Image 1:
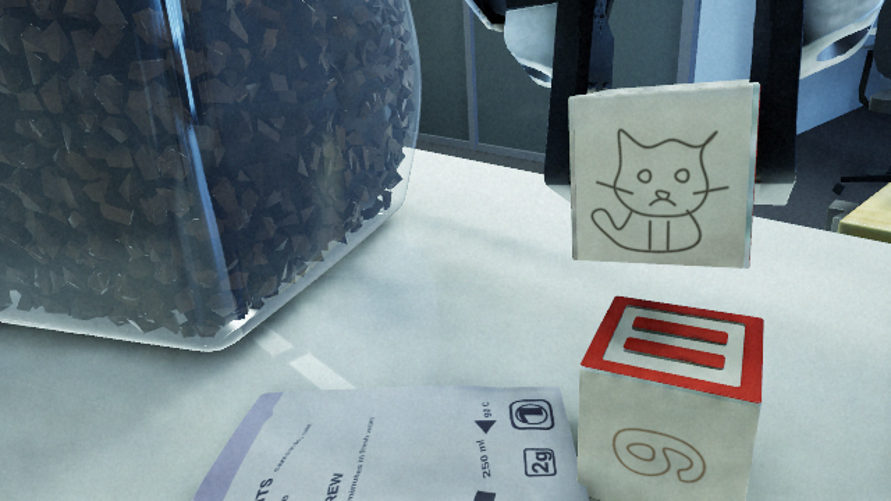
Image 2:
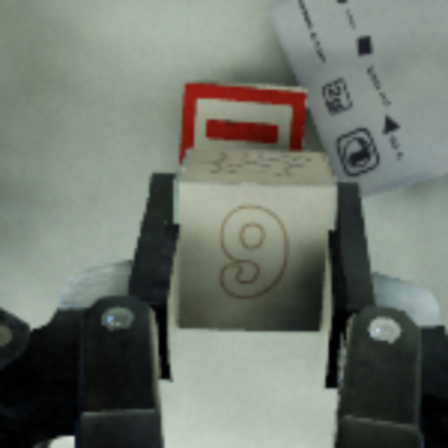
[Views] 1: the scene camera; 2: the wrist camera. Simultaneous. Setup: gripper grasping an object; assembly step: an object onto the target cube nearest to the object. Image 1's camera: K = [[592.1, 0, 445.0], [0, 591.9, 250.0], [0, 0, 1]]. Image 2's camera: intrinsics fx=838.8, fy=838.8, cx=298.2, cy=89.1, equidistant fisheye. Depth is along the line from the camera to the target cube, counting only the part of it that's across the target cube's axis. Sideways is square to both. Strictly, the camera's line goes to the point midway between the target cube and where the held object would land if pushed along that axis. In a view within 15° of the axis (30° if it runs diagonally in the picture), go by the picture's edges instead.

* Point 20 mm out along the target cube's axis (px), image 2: (232, 160)
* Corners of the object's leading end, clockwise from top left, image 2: (186, 147), (324, 151), (318, 279), (185, 276)

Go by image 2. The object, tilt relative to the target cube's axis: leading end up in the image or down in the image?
Up

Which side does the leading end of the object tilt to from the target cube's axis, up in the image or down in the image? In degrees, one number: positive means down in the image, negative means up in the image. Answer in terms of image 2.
-5
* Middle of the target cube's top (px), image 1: (676, 339)
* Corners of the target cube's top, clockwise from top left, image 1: (614, 293), (765, 316), (763, 402), (577, 364)

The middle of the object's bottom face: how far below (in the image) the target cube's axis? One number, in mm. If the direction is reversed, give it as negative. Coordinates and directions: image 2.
13
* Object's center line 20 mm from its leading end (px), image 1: (665, 141)
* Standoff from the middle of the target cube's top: 14 mm
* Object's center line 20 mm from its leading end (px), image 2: (253, 243)
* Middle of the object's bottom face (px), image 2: (253, 215)

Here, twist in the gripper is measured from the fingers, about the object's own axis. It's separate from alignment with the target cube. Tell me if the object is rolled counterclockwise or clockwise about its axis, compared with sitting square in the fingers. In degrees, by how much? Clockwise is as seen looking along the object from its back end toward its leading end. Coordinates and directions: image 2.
1 deg counterclockwise
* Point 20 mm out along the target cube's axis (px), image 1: (686, 239)
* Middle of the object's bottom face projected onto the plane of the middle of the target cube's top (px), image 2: (257, 204)

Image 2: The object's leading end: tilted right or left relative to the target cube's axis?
Left
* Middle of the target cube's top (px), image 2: (240, 149)
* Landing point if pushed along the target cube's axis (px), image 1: (659, 305)
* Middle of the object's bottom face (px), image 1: (664, 242)
